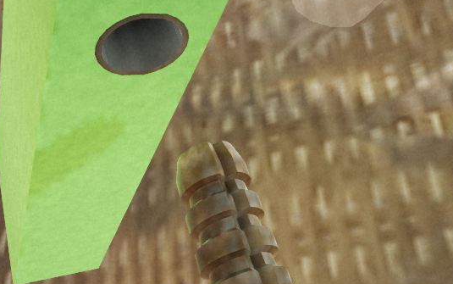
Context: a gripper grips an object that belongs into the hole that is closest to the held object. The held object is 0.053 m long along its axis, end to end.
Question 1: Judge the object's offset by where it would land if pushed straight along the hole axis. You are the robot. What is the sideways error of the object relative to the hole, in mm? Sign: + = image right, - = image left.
+3 mm
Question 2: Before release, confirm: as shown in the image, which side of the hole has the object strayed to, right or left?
Right
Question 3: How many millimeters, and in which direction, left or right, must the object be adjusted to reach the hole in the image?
3 mm, left
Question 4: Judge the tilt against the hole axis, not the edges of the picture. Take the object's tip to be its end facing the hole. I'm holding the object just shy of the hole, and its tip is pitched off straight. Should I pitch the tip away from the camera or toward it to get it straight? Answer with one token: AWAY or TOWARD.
TOWARD
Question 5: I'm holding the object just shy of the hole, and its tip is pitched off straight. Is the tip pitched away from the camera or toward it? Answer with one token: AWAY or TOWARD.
AWAY
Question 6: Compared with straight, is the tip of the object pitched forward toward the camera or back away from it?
The tip is pitched back away from the camera.
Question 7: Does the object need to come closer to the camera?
Yes.
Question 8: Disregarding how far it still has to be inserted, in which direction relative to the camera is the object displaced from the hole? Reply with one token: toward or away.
away
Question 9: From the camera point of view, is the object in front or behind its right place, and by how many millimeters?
Behind, 8 mm
